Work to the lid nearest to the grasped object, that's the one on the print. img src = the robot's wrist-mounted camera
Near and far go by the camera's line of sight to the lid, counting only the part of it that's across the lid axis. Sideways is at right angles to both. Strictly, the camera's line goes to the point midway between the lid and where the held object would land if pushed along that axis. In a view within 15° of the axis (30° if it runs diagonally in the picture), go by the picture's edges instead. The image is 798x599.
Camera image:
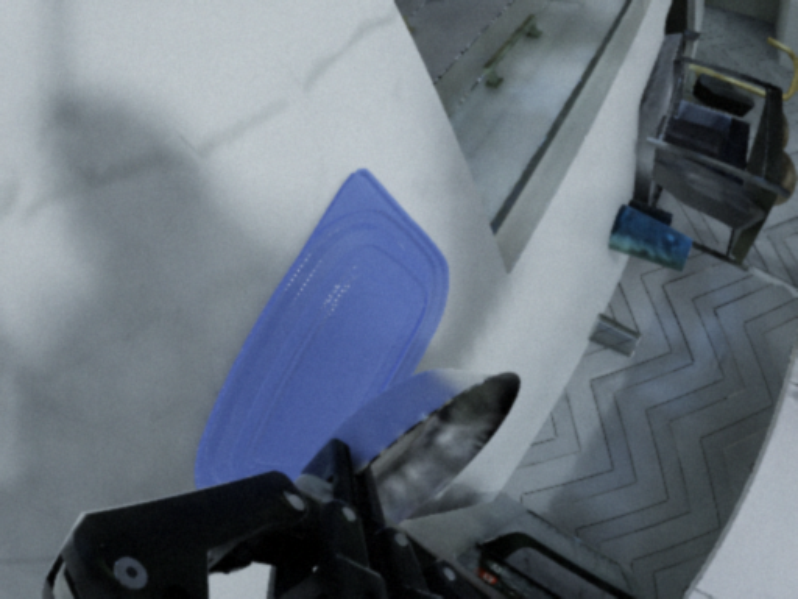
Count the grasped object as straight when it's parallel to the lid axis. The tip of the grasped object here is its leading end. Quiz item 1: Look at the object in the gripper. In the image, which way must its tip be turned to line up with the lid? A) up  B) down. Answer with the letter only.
B
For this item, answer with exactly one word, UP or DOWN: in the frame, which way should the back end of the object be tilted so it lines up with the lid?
UP
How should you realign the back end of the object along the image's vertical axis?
Tilt it up
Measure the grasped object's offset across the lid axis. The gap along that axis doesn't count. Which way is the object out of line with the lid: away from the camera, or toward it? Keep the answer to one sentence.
It is out of line away from the camera.
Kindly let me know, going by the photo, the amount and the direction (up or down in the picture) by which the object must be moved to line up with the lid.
Up, 9 mm
